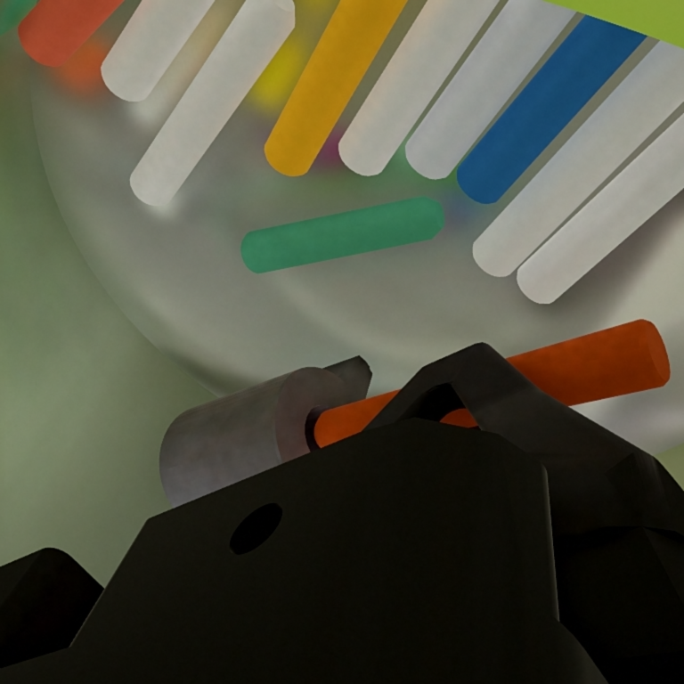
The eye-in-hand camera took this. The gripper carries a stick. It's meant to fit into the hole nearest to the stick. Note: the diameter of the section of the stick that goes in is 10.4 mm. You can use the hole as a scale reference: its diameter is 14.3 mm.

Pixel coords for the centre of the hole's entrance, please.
(326, 435)
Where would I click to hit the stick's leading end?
(324, 434)
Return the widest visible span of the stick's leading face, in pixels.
39 px
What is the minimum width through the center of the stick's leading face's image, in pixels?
26 px
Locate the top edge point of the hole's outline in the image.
(318, 404)
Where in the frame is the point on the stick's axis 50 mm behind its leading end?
(529, 383)
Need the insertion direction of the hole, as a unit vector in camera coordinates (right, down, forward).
[-0.75, 0.28, 0.60]
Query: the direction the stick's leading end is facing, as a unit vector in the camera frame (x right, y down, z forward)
[-0.74, 0.27, 0.61]
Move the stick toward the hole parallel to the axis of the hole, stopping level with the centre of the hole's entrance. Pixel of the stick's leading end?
(320, 435)
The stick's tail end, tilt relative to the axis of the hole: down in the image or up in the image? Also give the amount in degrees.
Down, 0.8°
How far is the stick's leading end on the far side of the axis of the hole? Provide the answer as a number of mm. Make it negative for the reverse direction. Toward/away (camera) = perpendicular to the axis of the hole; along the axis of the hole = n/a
-2.2
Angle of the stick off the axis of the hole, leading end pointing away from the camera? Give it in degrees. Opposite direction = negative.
0.9
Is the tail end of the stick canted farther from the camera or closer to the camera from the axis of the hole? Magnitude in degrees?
Closer, 0.9°
